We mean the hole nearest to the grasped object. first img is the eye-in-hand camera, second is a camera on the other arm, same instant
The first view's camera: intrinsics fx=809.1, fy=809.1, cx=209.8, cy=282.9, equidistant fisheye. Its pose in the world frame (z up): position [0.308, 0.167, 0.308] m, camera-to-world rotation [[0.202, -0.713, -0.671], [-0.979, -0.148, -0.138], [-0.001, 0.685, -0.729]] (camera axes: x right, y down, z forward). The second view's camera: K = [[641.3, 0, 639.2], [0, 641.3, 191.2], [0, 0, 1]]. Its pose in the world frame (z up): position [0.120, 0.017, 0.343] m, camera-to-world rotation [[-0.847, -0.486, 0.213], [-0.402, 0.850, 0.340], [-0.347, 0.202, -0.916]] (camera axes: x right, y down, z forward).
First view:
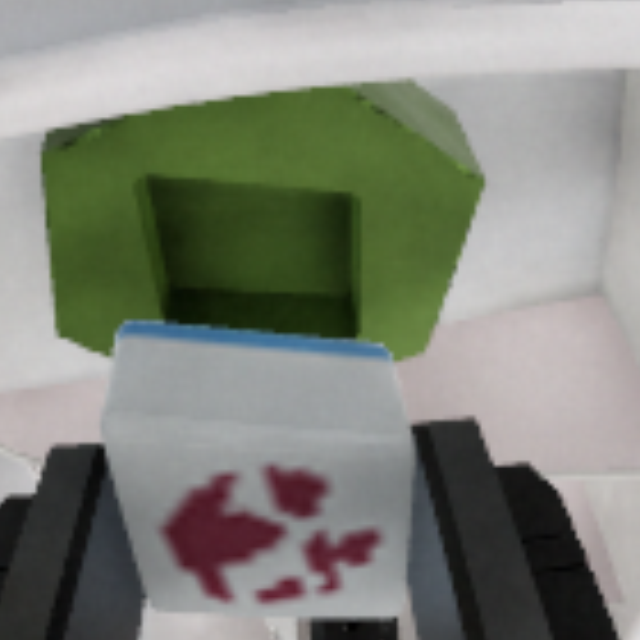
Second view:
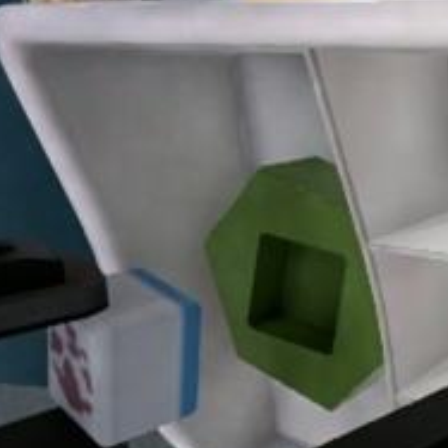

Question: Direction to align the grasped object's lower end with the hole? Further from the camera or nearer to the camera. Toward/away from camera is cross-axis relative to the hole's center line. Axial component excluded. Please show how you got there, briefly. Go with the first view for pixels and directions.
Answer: The first view: leading end at (264, 424), hole at (256, 266)
The second view: leading end at (171, 337), hole at (294, 293)
Let g be the gap along the axis, d the offset away from the first view's camera, and s the offset to the right in the first view
s ≈ -0.1 mm
In the first view it looks 19.3 mm out along the axis: 0.67 g + 0.74 d = 19.3
In the second view it looks 27.3 mm out along the axis: 0.79 g - 0.51 d - 0.33 s = 27.3
Solving: g = 32.4 mm, d = -3.3 mm
So: further
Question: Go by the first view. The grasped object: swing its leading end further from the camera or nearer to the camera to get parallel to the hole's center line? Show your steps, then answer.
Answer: Leading end at (264, 424)
10 mm back along its center line: (268, 481)
If it were straight, that would be at (268, 493)
The difference has a component of 9.7 px nearer to the camera
At about 4.63 px/mm, that's 9.7 / 4.63 = 2.1 mm
Its back end leans asin(2.1 / 10) = 12° that way, so its leading end points further from the camera
So: nearer
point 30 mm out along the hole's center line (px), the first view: (265, 424)
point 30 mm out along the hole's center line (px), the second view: (190, 336)
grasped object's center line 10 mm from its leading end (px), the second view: (121, 352)
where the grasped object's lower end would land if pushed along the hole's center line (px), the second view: (285, 290)
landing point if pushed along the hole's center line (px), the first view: (254, 250)
